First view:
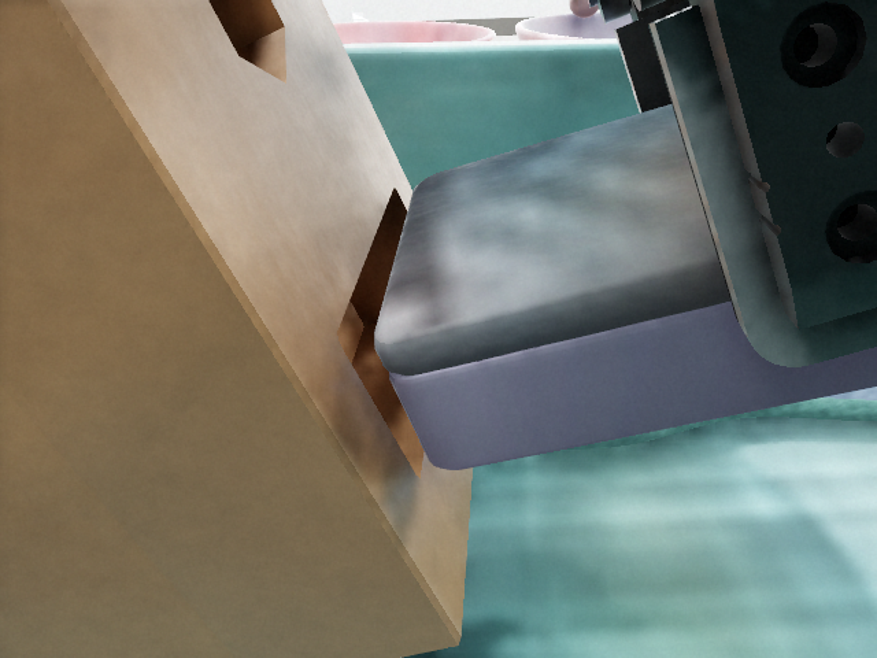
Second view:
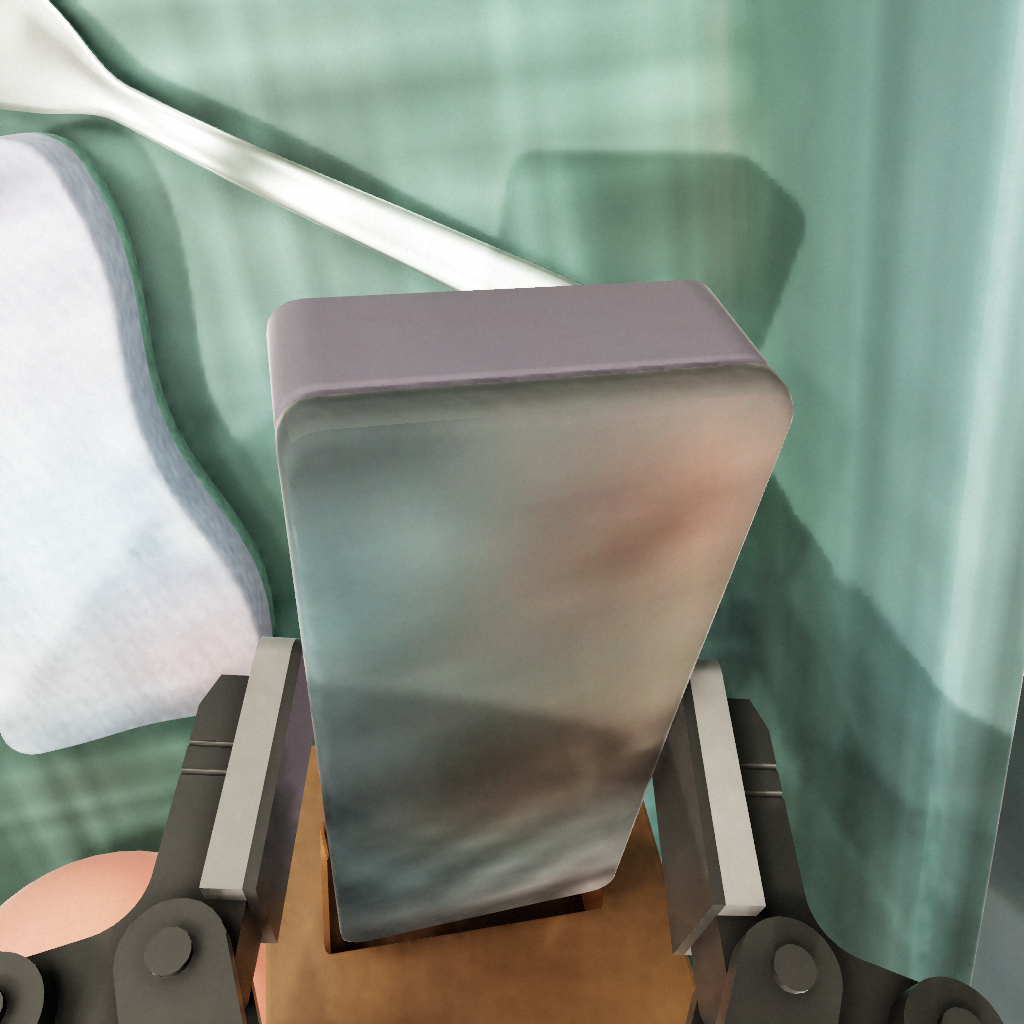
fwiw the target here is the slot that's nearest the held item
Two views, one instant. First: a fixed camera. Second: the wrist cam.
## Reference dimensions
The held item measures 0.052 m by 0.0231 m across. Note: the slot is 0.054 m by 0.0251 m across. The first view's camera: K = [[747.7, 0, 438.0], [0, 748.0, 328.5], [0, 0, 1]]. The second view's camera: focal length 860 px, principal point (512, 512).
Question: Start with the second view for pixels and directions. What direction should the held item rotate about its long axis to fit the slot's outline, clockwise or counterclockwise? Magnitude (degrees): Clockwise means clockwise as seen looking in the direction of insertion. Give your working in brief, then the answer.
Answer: Across its leading end, its midline runs from (340, 886) to (589, 835)
Matched to the slot, that would run from (340, 878) to (591, 841)
So it's rolled about 3° counterclockwise
Answer: clockwise, 3°
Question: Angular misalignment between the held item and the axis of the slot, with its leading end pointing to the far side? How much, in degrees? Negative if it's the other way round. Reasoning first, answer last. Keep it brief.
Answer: If it were straight, the held item would be seen about 19° from end-on
It's seen about 24° from end-on
Its tail end leans 24 - 19 = 5° to the far side, so its leading end points to the near side
Answer: -5
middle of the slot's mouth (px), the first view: (405, 311)
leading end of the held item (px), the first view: (418, 309)
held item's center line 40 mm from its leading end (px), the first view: (674, 244)
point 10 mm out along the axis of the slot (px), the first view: (462, 291)
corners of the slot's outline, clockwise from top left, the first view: (394, 185), (448, 296), (419, 480), (335, 336)
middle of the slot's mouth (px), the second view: (459, 864)
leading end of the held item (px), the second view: (469, 859)
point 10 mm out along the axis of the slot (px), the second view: (461, 845)
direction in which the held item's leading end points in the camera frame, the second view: [-0.09, 0.72, 0.69]
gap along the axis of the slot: 2.8 mm
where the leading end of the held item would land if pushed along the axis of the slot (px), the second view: (468, 864)
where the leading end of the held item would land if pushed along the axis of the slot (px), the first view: (403, 315)
